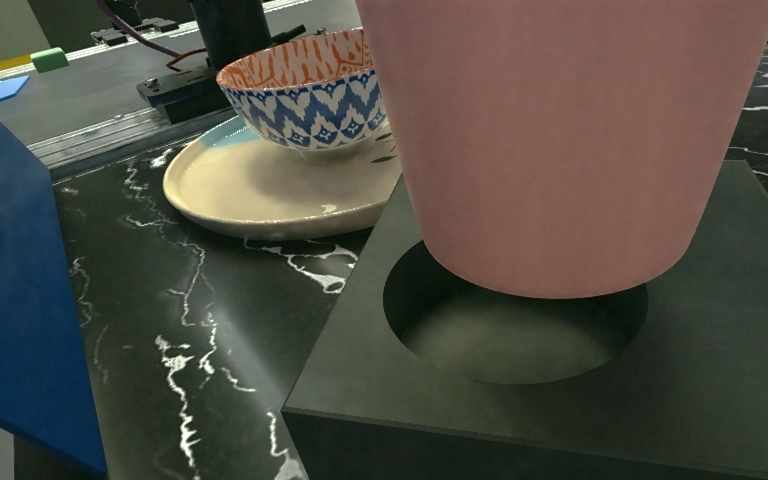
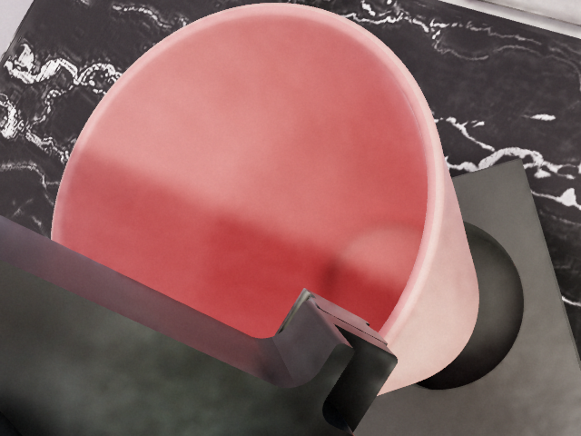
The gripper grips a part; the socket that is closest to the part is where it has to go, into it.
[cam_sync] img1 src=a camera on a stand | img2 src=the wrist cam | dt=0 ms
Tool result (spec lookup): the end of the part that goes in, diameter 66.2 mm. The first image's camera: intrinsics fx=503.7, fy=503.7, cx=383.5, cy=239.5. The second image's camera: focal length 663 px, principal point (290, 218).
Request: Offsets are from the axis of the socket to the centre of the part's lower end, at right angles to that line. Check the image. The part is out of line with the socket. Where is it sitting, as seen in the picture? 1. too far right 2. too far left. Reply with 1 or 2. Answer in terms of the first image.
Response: 1

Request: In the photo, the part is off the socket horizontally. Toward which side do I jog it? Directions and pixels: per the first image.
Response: The left side
